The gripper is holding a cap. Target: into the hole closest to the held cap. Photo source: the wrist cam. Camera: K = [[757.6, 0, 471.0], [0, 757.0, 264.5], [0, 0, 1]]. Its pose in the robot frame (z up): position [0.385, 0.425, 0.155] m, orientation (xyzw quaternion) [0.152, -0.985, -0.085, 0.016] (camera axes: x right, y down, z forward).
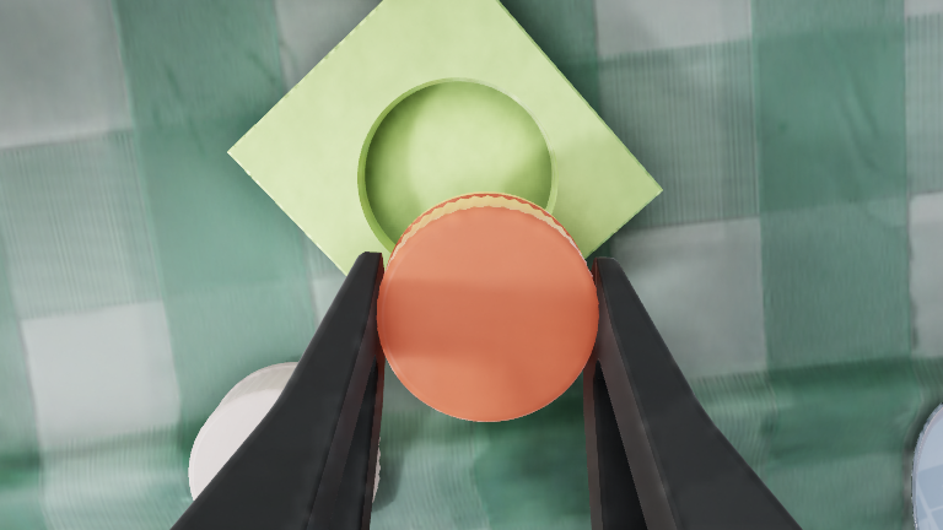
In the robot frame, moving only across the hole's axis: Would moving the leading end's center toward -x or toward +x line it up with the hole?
+x
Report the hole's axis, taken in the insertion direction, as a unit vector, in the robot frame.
[0.00, 0.00, -1.00]
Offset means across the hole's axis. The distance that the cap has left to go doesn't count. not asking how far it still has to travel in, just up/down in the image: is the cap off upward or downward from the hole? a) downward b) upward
a
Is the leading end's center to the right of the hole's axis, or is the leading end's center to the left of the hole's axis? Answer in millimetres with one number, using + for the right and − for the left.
4.6
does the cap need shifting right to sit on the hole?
no
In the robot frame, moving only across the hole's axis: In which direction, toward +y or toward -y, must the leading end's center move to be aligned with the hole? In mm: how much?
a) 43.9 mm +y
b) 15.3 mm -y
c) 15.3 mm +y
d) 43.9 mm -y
b
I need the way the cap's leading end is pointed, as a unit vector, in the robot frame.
[0.00, -0.02, -1.00]
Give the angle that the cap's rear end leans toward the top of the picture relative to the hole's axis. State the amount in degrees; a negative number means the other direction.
-1
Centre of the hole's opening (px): (457,180)
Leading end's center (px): (485,292)
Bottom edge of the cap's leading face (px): (485,388)
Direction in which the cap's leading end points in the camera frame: [0.00, -0.19, 0.98]
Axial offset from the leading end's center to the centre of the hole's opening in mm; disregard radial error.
Unclear when looking along the axis: probably 2 to 16 mm. A side view would settle it.
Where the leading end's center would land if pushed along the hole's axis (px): (484,280)
